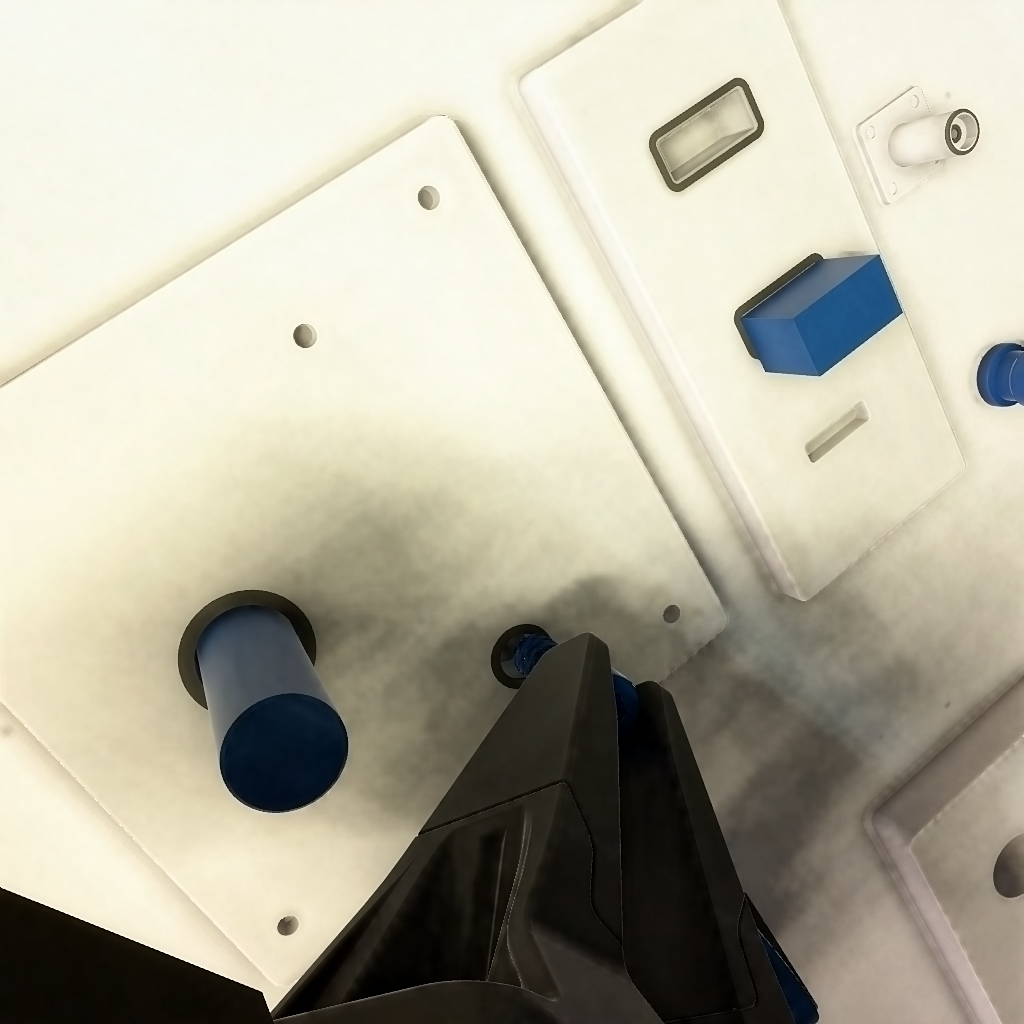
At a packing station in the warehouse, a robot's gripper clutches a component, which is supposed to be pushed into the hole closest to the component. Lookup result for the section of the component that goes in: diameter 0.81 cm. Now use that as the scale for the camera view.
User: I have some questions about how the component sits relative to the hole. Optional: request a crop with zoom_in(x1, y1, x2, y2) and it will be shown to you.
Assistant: zoom_in(480, 590, 580, 690)
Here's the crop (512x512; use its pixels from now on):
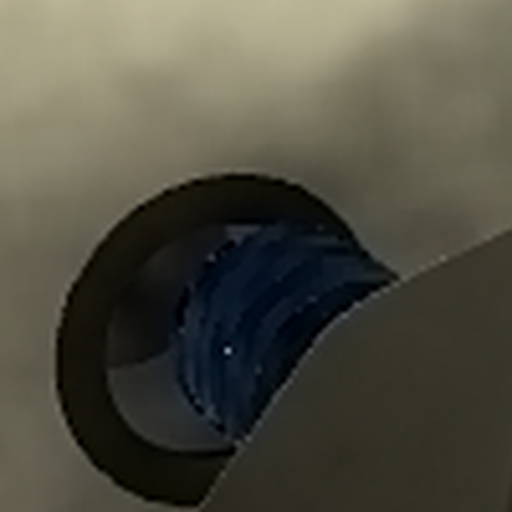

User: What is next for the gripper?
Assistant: Move the component 1.2 mm left and 1.2 mm down in the image. Then slide it straight in.
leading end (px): (273, 324)
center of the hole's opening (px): (219, 342)
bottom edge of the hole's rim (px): (219, 458)
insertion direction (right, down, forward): [-0.37, -0.18, 0.91]
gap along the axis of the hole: 2.2 mm
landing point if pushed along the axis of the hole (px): (249, 305)
